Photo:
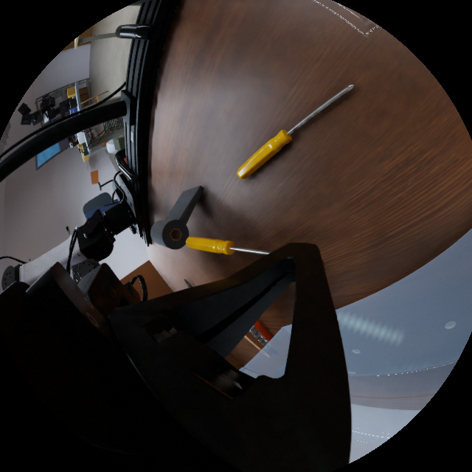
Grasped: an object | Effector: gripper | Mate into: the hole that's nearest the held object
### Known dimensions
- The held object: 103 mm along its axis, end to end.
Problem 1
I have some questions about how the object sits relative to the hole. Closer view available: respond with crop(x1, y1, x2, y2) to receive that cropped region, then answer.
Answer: crop(140, 190, 240, 290)
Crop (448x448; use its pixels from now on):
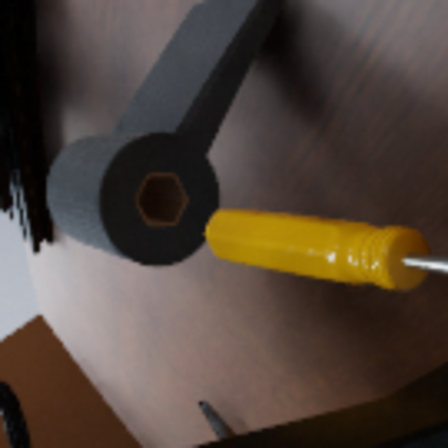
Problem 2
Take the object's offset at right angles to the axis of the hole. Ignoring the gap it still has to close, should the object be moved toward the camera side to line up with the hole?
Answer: Yes
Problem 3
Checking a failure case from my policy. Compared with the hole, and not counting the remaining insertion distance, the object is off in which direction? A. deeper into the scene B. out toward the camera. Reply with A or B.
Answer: A
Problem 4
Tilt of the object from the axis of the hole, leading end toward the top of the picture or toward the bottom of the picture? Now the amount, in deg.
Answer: Down, 1.2°
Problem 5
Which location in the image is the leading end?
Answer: [223, 232]
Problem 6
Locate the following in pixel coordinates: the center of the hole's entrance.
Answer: [161, 200]
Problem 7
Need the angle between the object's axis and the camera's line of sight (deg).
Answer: 28.7°
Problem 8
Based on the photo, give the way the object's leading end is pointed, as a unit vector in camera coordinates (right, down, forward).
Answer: [-0.69, -0.04, 0.73]
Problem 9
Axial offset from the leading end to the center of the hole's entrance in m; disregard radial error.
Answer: 0.0265 m
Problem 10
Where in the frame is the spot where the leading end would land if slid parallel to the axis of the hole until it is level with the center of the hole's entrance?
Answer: [167, 221]
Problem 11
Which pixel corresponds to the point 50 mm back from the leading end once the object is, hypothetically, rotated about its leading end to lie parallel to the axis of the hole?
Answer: [393, 265]
